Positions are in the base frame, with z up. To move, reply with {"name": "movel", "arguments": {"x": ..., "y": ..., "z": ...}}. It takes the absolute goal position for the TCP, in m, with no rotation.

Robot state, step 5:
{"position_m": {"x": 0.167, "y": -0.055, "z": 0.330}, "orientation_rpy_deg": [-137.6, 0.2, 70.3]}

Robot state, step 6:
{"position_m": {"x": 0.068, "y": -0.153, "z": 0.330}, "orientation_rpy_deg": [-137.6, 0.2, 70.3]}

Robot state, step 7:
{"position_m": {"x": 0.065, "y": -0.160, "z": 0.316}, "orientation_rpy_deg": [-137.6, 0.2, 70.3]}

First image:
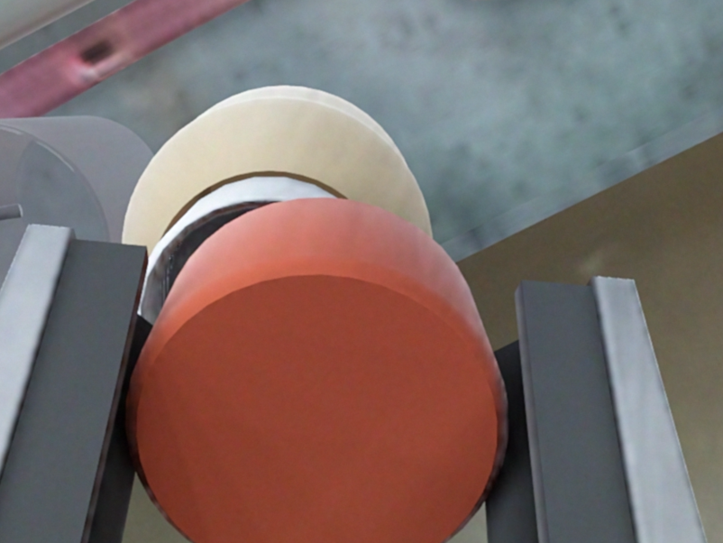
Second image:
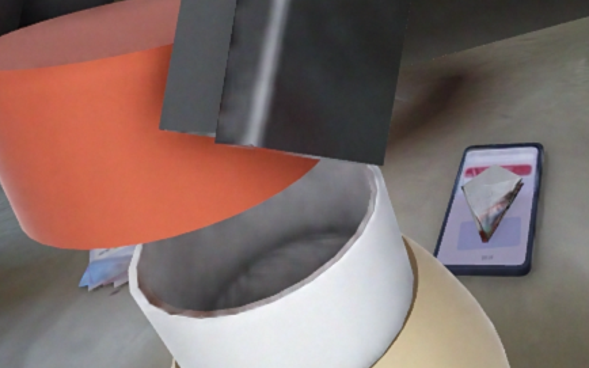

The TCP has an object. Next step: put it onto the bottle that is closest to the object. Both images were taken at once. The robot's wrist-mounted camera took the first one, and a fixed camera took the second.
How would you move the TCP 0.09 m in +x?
{"name": "movel", "arguments": {"x": 0.155, "y": -0.160, "z": 0.316}}
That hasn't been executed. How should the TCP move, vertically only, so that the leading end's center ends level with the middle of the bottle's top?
{"name": "movel", "arguments": {"x": 0.065, "y": -0.160, "z": 0.306}}
